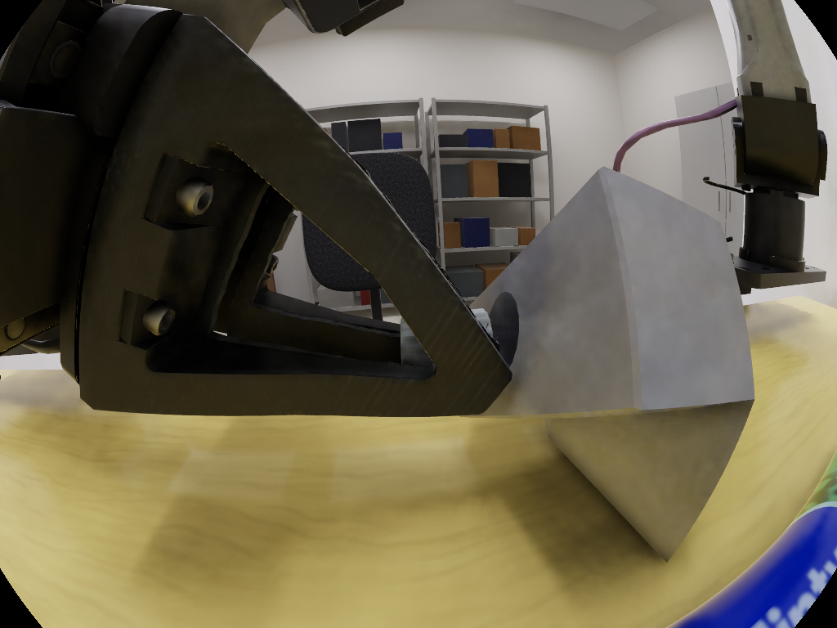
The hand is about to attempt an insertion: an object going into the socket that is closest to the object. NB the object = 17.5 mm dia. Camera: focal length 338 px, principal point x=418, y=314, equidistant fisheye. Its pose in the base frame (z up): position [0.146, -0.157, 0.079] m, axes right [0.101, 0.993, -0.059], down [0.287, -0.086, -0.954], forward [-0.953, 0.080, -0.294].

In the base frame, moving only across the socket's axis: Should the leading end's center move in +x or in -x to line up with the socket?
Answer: -x
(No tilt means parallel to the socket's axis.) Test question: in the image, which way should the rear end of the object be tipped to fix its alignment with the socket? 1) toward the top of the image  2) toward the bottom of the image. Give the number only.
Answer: 1
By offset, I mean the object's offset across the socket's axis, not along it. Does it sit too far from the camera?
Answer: No.
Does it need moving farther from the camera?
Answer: Yes.
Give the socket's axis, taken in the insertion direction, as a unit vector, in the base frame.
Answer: [0.00, 0.98, -0.21]
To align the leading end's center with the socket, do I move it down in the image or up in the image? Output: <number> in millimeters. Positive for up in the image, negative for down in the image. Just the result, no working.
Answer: 3.2
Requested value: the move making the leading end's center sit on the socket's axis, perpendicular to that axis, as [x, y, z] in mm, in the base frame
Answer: [-3.3, 0.5, 2.2]
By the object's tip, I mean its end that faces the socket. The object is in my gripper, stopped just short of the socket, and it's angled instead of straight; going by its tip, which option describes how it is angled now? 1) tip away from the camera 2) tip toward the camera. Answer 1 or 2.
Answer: 2
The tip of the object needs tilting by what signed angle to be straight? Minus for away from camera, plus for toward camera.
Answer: -6.9°
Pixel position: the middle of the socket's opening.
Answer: x=500, y=334
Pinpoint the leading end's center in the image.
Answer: x=485, y=346
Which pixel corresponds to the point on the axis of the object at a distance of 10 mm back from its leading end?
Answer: x=442, y=348
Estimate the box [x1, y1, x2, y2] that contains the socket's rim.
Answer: [485, 291, 518, 377]
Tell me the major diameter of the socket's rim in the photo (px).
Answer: 86
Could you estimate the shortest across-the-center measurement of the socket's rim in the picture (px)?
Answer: 33
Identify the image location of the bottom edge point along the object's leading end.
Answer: x=486, y=384
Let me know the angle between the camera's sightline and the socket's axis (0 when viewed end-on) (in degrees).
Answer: 67.8
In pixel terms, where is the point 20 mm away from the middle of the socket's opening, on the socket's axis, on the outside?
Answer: x=418, y=325
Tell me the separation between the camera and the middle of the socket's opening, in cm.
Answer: 8.2 cm
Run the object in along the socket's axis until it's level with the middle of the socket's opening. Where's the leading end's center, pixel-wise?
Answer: x=502, y=348
